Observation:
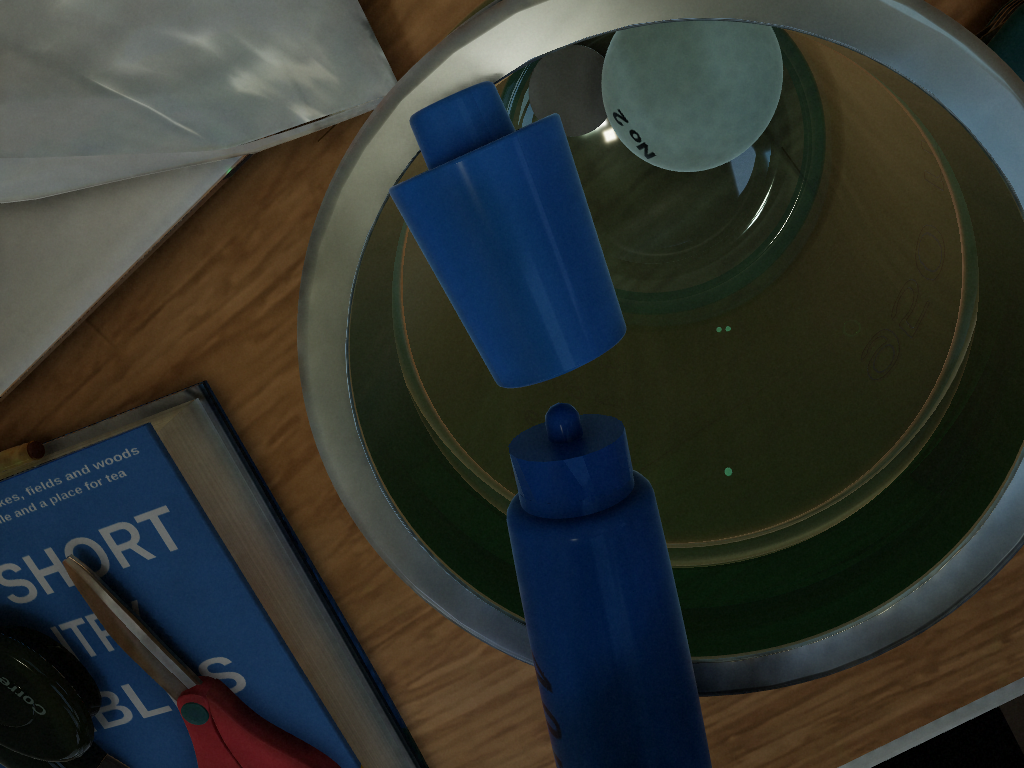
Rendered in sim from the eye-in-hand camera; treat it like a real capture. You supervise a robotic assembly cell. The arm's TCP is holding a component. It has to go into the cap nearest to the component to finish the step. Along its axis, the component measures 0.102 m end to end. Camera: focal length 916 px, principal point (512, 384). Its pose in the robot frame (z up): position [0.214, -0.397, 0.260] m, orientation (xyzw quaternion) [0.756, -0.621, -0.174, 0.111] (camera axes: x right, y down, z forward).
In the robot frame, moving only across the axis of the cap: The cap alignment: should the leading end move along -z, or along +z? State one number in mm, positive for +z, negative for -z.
-0.2

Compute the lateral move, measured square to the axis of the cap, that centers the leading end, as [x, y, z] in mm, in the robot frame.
[1.2, -1.8, -0.2]

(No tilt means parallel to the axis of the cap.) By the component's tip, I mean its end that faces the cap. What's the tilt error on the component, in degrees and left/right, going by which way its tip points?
11° right

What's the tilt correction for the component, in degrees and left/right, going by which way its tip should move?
11° left

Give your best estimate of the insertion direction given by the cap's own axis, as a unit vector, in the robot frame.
[0.83, 0.56, -0.06]

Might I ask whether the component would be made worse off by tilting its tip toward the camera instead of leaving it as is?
Yes

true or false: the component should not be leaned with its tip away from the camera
false
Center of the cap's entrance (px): (561, 356)
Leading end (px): (559, 403)
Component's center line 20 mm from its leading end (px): (594, 572)
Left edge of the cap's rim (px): (503, 381)
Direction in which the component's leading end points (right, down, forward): [-0.21, -0.93, -0.29]
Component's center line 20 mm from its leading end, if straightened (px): (630, 564)
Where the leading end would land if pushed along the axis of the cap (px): (541, 364)
